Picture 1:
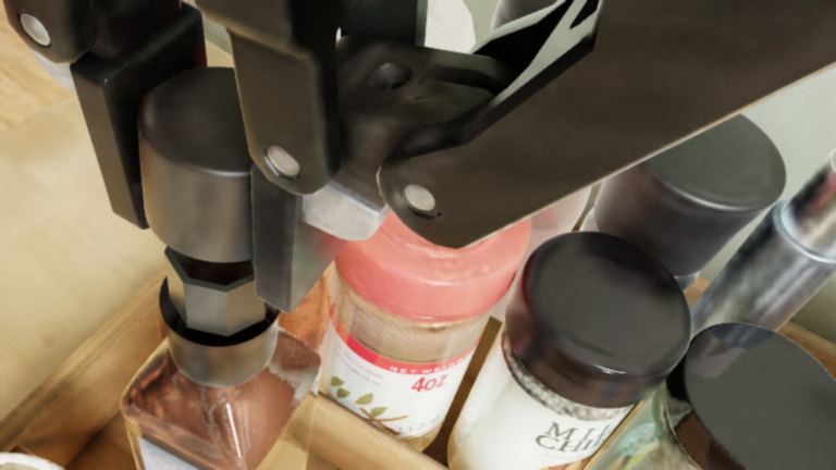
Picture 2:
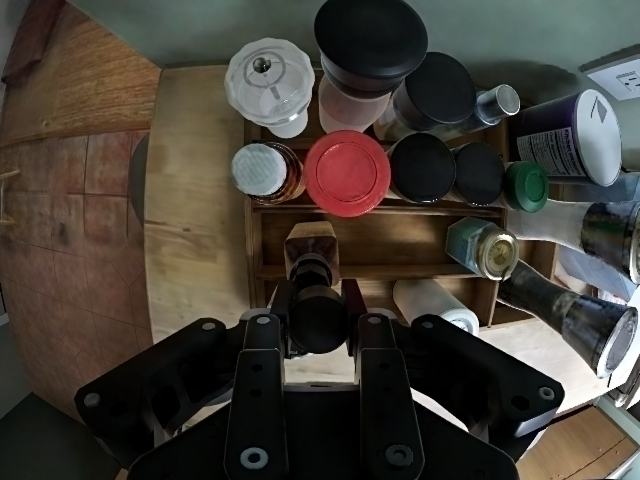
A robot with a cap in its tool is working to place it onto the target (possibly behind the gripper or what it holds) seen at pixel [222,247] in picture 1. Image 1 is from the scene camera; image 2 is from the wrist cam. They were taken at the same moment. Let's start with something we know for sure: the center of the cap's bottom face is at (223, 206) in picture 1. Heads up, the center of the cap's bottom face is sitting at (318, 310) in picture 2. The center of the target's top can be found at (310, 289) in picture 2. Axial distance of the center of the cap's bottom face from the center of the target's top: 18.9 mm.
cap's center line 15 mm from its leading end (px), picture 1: (227, 140)
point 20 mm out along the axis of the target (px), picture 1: (219, 177)
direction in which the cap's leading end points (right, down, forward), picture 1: [-0.23, 0.68, 0.70]
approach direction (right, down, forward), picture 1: [-0.18, 0.63, 0.75]
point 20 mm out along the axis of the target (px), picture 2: (309, 303)
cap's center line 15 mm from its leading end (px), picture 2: (318, 322)
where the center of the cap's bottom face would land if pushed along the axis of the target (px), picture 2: (318, 296)
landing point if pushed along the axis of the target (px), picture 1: (225, 271)
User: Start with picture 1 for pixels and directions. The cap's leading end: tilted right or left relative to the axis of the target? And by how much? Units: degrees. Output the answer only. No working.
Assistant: 4° left
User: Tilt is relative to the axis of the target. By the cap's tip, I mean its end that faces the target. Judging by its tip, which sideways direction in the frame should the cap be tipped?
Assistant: Right
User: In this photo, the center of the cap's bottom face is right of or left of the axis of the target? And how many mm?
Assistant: 0.5 mm right
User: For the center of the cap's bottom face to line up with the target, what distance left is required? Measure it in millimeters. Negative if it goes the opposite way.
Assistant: 0.5
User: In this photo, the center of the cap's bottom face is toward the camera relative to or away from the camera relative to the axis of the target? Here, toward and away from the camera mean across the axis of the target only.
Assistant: toward
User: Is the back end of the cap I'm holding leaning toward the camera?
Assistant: No.
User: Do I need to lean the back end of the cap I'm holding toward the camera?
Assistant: Yes.
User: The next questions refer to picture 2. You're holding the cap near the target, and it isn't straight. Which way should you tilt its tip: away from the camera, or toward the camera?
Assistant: toward
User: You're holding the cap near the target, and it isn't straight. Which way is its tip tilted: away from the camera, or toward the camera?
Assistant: away
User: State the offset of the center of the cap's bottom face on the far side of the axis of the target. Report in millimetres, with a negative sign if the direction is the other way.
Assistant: 4.0
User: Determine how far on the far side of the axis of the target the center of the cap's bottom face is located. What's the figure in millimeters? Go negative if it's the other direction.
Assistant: 4.0
